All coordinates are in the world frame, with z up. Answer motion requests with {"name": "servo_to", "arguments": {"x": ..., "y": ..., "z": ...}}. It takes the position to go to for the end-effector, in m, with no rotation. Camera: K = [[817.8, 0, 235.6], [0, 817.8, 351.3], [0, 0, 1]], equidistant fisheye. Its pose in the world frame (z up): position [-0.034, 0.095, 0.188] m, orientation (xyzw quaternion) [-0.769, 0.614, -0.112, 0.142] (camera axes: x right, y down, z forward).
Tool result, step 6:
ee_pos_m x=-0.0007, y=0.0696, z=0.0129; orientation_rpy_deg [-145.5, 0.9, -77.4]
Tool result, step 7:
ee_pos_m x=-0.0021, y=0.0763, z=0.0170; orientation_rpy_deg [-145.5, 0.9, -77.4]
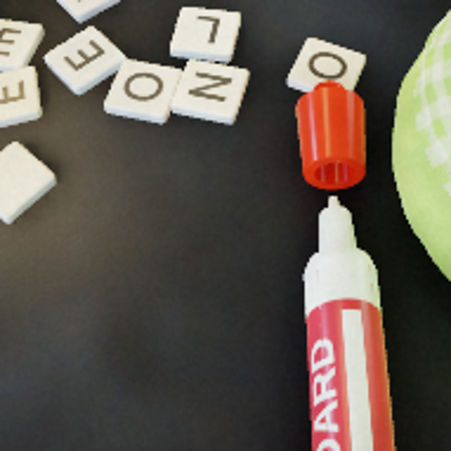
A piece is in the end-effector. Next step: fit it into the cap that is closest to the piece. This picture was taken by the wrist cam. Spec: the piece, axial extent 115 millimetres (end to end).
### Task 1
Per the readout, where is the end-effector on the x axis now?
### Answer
-0.0021
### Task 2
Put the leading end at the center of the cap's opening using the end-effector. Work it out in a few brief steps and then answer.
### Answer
Now at x=-0.0021, y=0.0763, z=0.0170
Move by x=0.0045, y=0.0009, z=0.0045
x: -0.0021 + 0.0045 = 0.0024
y: 0.0763 + 0.0009 = 0.0772
z: 0.0170 + 0.0045 = 0.0215
Answer: {"name": "servo_to", "arguments": {"x": 0.0024, "y": 0.0772, "z": 0.0215}}
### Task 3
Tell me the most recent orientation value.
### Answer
[-145.5, 0.9, -77.4]
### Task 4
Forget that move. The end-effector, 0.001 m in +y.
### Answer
{"name": "servo_to", "arguments": {"x": -0.0021, "y": 0.0773, "z": 0.0170}}
